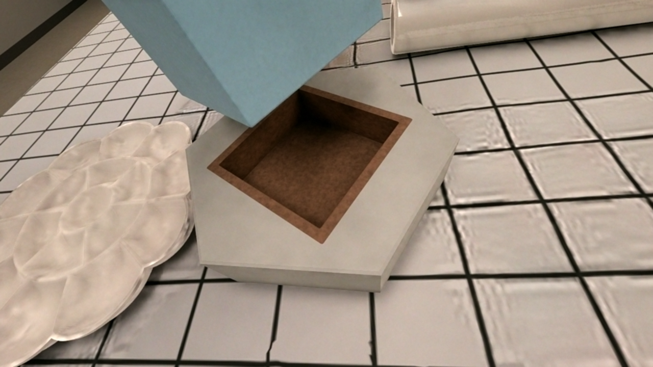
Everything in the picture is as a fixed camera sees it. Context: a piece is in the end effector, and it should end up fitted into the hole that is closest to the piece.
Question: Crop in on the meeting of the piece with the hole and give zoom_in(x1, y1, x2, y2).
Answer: zoom_in(140, 0, 490, 350)
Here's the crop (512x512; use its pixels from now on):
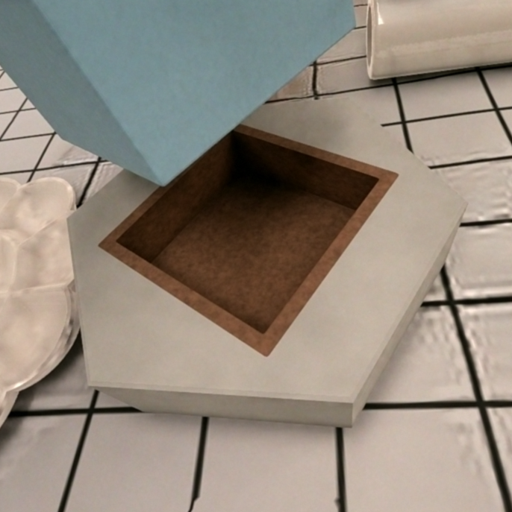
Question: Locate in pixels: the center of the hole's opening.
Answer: (244, 210)
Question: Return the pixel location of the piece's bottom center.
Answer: (194, 90)
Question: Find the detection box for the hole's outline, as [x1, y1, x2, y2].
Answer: [114, 129, 380, 335]
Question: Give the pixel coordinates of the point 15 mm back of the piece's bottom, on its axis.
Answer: (168, 38)
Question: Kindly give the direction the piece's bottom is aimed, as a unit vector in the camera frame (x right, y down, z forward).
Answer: [0.33, 0.62, 0.71]
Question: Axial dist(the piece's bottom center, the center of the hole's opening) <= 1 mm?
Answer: No
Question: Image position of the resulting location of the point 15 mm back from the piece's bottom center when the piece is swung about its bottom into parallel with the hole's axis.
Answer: (175, 38)
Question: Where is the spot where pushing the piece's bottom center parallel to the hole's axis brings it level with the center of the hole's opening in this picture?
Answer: (230, 189)
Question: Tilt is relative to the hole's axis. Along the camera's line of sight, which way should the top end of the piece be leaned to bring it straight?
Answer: Toward the camera
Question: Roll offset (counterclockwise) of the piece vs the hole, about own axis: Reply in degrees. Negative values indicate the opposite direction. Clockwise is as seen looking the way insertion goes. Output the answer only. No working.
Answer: -6
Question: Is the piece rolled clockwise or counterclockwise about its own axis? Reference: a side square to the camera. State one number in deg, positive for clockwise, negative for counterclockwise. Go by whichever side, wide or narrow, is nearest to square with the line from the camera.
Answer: -27
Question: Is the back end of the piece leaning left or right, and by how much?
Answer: Left, 7°
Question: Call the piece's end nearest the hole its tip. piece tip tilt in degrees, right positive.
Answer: 7
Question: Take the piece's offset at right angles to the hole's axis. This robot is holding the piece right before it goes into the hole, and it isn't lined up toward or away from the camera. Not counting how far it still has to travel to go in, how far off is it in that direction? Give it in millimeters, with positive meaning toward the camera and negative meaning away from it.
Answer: -13.7 mm
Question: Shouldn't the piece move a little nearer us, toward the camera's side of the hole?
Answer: Yes
